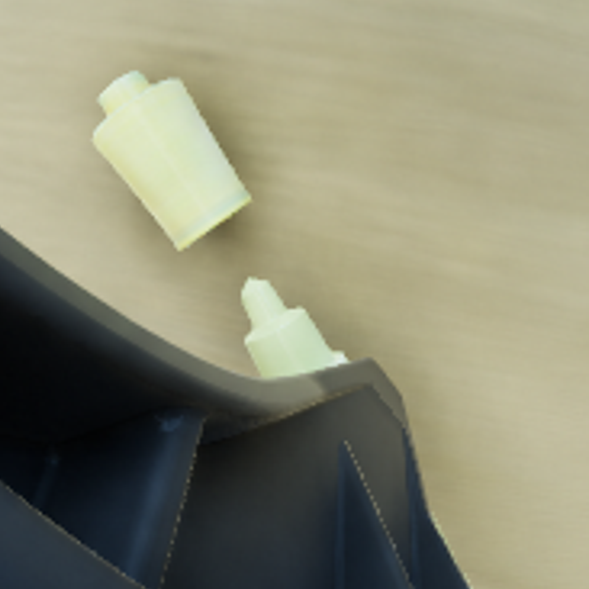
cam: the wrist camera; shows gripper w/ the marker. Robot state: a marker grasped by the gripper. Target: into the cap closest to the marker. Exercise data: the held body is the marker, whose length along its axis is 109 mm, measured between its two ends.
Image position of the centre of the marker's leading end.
[247, 278]
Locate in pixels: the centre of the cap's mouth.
[216, 225]
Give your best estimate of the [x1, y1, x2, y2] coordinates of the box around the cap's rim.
[186, 204, 245, 246]
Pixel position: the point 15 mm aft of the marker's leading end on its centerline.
[291, 355]
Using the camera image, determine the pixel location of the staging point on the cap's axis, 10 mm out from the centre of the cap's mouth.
[248, 272]
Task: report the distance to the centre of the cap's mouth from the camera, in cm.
12.0 cm
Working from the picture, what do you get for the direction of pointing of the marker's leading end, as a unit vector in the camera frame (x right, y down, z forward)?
[-0.49, -0.87, 0.03]
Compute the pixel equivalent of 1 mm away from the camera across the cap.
0.1
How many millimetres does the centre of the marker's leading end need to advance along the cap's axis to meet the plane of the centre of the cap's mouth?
10 mm
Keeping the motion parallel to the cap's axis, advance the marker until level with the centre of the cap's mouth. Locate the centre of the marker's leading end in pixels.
[212, 227]
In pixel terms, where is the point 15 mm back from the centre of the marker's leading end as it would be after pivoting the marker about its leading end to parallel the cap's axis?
[298, 350]
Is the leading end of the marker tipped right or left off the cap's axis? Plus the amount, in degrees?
Right, 5 degrees
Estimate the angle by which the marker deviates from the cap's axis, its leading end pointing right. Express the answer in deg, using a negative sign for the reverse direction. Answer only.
5
